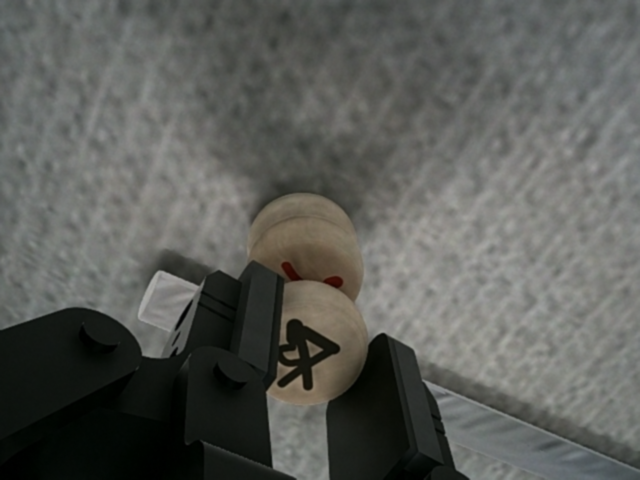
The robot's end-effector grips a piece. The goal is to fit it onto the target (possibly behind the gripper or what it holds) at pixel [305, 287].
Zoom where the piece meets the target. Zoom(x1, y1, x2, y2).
zoom(190, 190, 390, 390)
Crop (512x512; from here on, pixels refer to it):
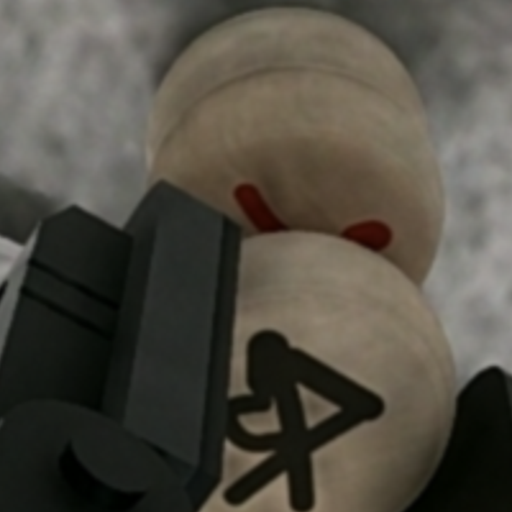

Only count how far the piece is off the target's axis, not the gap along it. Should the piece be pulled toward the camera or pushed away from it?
pulled

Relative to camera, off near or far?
Far

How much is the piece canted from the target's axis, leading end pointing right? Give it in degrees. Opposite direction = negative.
0

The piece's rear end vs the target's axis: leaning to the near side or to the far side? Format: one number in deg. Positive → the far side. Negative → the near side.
-11

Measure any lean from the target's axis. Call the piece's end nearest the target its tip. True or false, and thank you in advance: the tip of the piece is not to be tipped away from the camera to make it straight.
True
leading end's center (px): [294, 354]
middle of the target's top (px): [296, 250]
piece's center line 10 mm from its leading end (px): [294, 421]
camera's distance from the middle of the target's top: 15.8 cm
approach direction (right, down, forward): [-0.03, -0.57, 0.82]
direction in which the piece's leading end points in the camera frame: [-0.02, -0.40, 0.92]
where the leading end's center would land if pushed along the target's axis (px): [292, 300]
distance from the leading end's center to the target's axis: 5.4 mm
